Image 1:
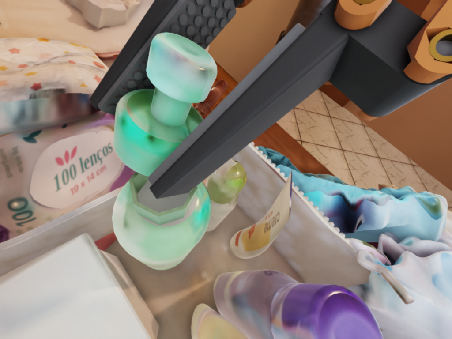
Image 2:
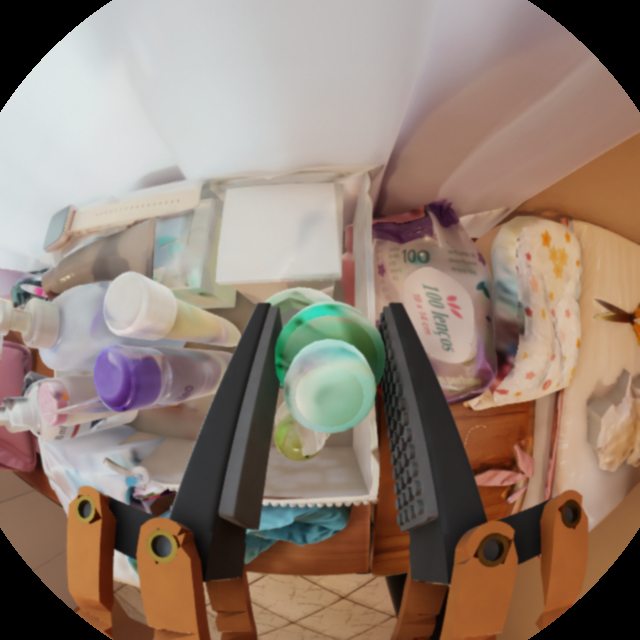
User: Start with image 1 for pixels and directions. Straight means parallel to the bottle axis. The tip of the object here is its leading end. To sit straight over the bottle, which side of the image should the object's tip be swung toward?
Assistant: Right

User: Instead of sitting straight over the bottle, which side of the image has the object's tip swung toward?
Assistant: Left

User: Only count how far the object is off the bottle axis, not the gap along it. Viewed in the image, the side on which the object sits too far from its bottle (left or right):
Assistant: Left

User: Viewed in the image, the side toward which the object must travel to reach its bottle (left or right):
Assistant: Right

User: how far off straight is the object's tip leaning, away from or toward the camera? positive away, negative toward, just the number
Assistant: -6°

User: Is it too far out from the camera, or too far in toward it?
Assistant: Too far out from the camera, 15.3 mm.

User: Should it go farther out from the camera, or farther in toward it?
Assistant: Farther in toward the camera, 15.3 mm.
